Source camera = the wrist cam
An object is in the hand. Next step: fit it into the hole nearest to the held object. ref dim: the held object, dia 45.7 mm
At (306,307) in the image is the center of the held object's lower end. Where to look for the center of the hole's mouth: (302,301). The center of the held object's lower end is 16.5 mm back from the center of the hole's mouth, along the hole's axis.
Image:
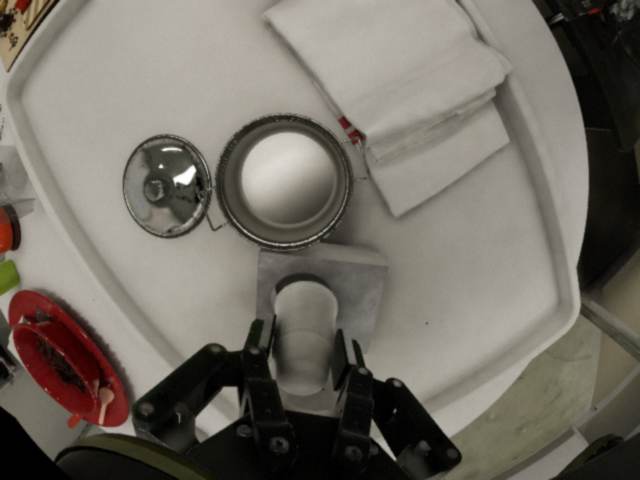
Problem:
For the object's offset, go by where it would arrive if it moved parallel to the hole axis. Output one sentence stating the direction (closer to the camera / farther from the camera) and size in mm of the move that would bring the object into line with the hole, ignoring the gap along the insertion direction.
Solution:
Move it 5 mm farther from the camera.
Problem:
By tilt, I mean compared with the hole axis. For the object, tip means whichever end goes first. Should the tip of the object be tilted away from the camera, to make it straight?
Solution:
Yes
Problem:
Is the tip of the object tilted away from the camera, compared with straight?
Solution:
No
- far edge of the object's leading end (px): (304,331)
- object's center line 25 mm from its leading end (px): (305,329)
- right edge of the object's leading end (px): (337,309)
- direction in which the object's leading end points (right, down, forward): [-0.01, -0.38, 0.92]
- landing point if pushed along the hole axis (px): (306,296)
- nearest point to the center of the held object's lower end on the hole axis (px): (301,312)
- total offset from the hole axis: 6 mm
